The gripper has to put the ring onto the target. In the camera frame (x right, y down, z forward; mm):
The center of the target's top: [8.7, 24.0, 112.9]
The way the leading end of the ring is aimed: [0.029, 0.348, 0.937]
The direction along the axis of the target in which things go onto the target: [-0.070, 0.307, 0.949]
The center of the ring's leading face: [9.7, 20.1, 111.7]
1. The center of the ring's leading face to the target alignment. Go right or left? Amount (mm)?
0.8 mm left

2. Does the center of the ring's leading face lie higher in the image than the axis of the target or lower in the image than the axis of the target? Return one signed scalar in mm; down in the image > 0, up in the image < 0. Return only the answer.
-3.4

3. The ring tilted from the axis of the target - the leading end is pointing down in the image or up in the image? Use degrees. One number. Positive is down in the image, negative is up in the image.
2

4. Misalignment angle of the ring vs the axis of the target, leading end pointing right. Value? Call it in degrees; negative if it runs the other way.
6
